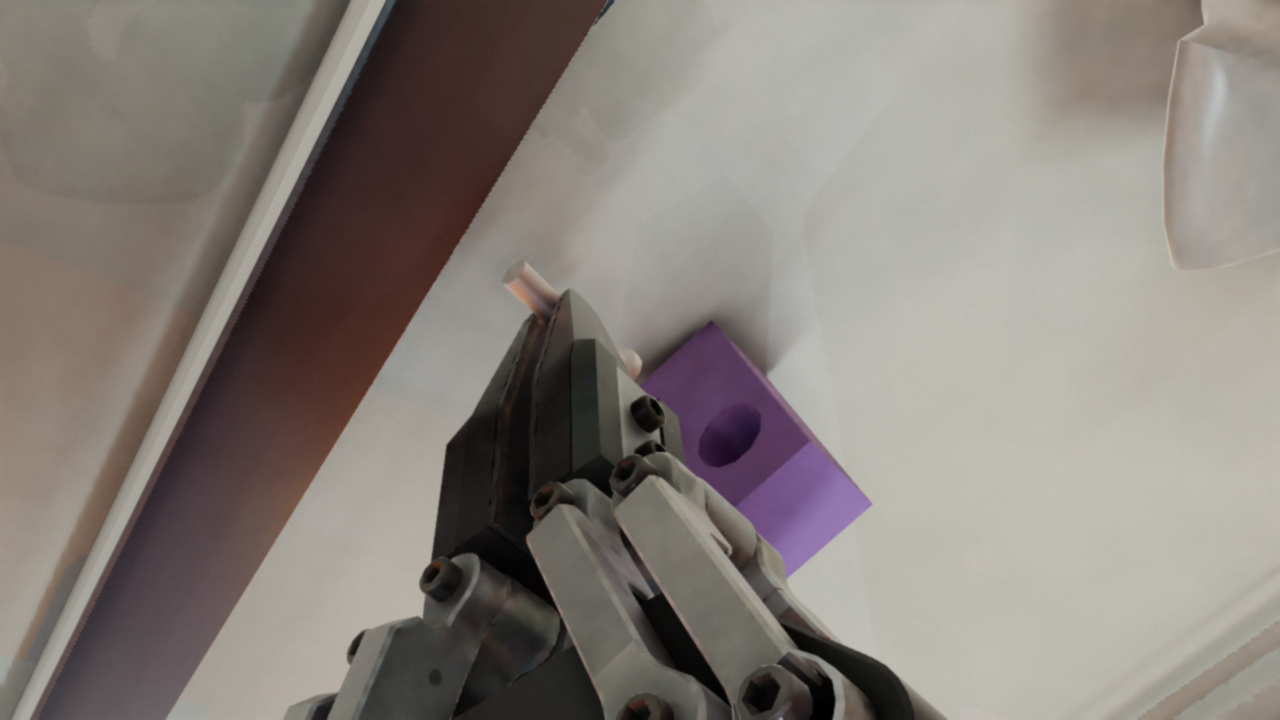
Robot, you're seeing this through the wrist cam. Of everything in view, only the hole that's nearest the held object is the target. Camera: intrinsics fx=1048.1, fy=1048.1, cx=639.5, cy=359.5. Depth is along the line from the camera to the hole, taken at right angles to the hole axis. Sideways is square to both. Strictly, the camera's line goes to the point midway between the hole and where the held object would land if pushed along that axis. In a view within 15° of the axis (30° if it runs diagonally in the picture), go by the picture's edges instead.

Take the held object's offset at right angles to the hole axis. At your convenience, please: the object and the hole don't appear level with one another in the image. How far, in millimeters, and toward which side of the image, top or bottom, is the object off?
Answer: Toward the bottom, 6.1 mm

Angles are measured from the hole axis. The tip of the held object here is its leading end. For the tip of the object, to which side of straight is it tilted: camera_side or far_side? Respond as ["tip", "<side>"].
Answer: ["tip", "camera_side"]

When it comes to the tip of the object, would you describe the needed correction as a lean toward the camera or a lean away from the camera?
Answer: Away
